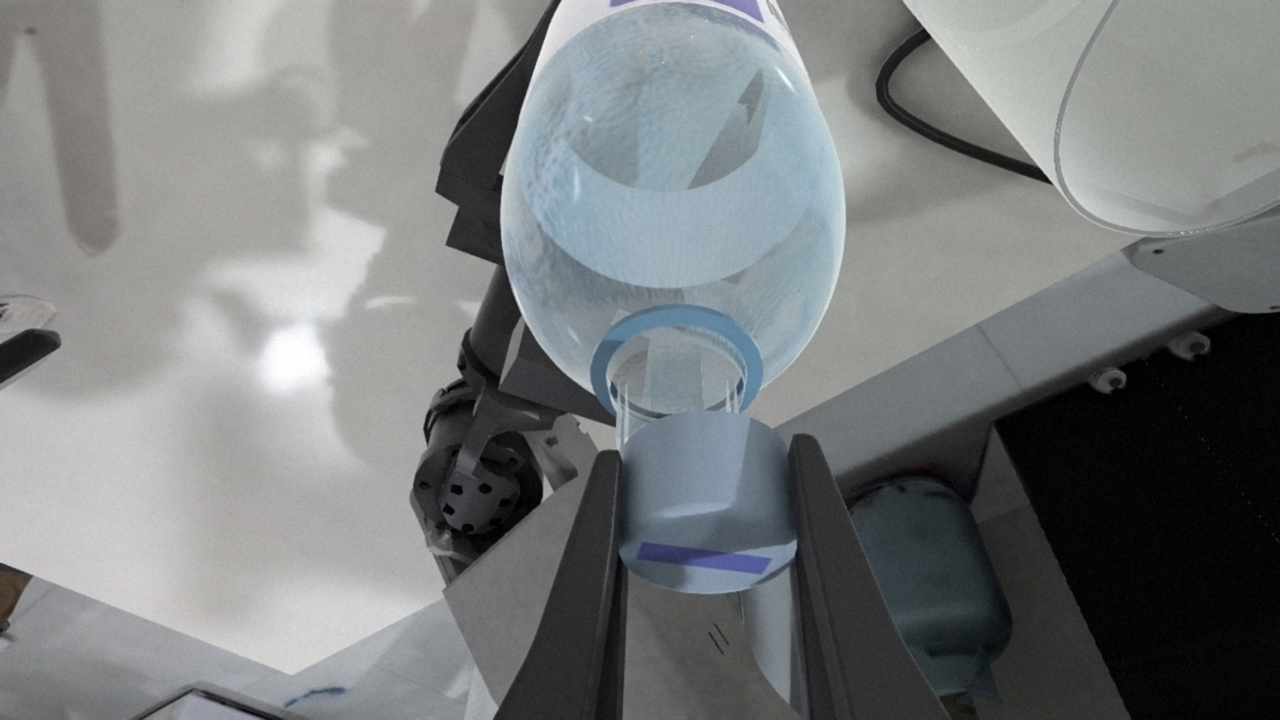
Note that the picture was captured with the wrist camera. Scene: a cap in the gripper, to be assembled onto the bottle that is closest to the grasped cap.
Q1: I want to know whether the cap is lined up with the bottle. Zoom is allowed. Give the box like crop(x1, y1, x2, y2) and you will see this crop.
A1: crop(570, 330, 870, 630)
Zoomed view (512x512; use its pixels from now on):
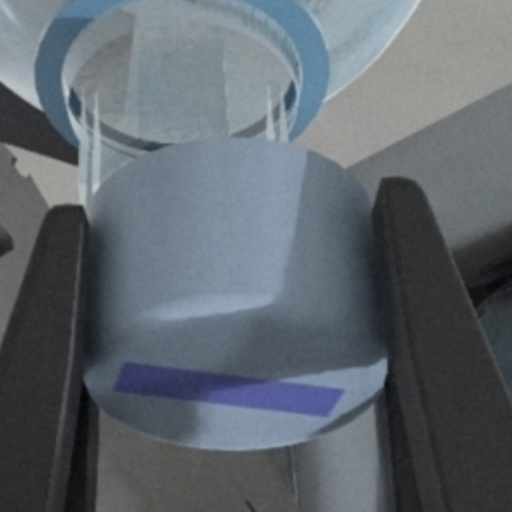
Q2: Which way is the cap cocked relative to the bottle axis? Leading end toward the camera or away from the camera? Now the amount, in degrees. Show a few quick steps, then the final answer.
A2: If it were straight, the cap would be seen about 51° from end-on
It's seen about 55° from end-on
Its rear end leans 55 - 51 = 4° away from the camera, so its leading end points toward the camera
=> 4 degrees toward
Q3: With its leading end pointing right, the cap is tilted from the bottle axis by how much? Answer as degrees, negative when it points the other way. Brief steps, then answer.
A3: Leading end at [228, 227]
10 mm back along its center line: [231, 315]
If it were straight, that would be at [234, 310]
The difference has a component of 2.4 px left
At about 10.69 px/mm, that's 2.4 / 10.69 = 0.2 mm
Its rear end leans asin(0.2 / 10) = 1° that way, so its leading end points right
=> 1
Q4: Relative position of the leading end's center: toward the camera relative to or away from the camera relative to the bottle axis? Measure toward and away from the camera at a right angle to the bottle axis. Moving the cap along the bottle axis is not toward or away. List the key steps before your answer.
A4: Leading end at [228, 227], bottle at [185, 209]
Gap along the axis ≈ 2.0 mm
Pushed straight on, it lands at [227, 211]
Its miss has a component of 4.3 px away from the camera
Scale that way ≈ 6.47 px/mm
Offset = 4.3 / 6.47 = 0.7 mm
=> away
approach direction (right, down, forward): [0.01, -0.67, 0.74]
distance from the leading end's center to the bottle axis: 4.2 mm
